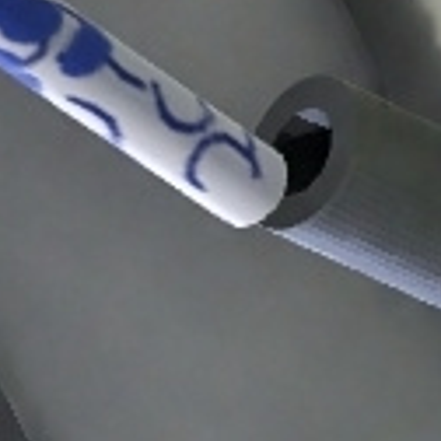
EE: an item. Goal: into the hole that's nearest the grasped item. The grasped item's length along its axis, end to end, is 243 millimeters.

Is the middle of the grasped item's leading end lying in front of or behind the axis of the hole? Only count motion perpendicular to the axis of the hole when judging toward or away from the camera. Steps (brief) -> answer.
Leading end at (261, 193), hole at (300, 152)
Gap along the axis ≈ 6.8 mm
Pushed straight in, it lands at (320, 220)
Its miss has a component of 47.6 px toward the viewer
Scale that way ≈ 7.29 px/mm
Offset = 47.6 / 7.29 = 6.5 mm
So: in front

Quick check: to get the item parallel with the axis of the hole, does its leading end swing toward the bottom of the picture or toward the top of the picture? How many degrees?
8° up

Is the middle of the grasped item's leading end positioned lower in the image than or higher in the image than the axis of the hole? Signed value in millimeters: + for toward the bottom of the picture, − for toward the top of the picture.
+4.5
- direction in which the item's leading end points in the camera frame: [0.68, 0.48, 0.55]
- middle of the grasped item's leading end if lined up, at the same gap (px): (241, 124)
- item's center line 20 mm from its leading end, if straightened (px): (81, 111)
